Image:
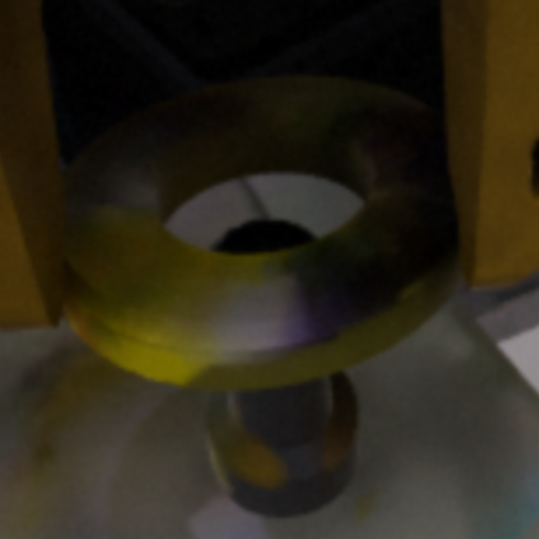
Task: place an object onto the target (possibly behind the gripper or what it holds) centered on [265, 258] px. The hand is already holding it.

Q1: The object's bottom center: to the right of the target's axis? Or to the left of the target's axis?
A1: right
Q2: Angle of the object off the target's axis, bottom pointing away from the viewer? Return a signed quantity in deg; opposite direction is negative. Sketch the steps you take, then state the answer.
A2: Bottom at [273, 239]
10 mm back along its center line: [264, 140]
If it were straight, that would be at [265, 156]
The difference has a component of 18.3 px away from the viewer
At about 9.24 px/mm, that's 18.3 / 9.24 = 2.0 mm
Its top leans asin(2.0 / 10) = 12° that way, so its bottom points toward the viewer
So: -12
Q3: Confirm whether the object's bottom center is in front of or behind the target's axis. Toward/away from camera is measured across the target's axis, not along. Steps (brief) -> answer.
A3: Bottom at [273, 239], target at [265, 258]
Gap along the axis ≈ 8.7 mm
Pushed straight on, it lands at [279, 305]
Its miss has a component of 48.1 px toward the viewer
Scale that way ≈ 8.89 px/mm
Offset = 48.1 / 8.89 = 5.4 mm
So: in front
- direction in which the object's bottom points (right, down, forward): [0.00, 0.80, 0.60]
